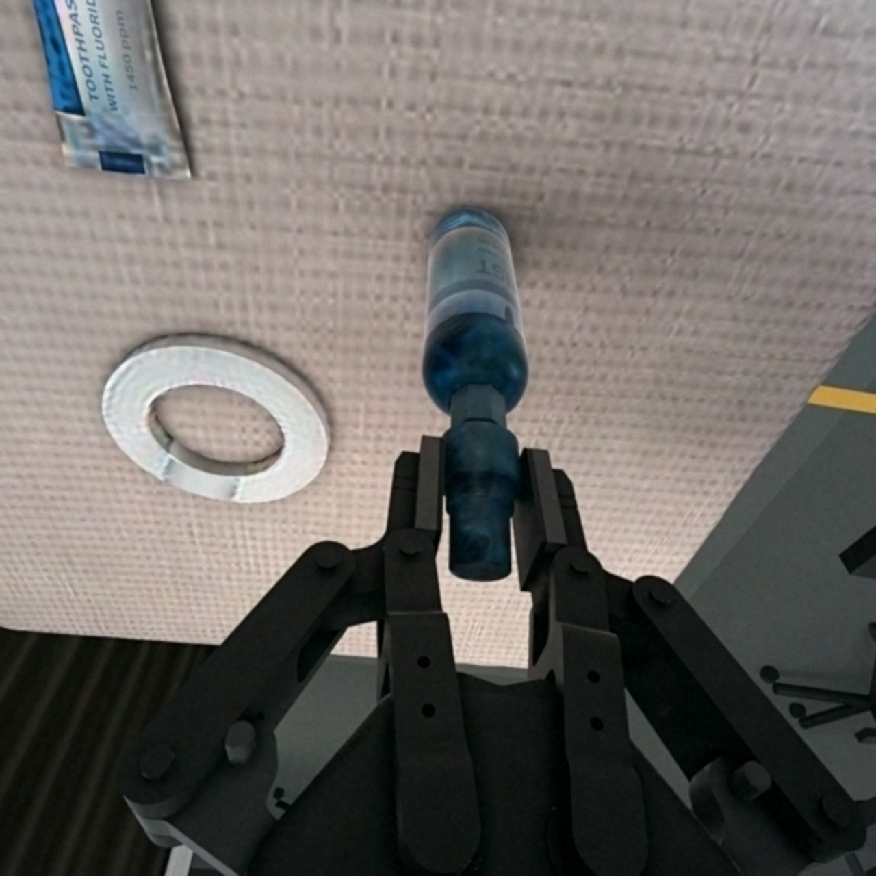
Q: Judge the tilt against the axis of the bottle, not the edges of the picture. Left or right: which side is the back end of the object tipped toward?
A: Left
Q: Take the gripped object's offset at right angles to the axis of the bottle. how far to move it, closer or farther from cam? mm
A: farther, 2 mm
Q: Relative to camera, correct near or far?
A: Far
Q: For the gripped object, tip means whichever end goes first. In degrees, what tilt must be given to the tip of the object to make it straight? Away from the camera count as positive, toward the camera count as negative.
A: +12°
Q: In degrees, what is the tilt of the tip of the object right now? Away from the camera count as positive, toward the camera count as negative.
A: -12°
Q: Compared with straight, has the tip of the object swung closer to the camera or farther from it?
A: closer
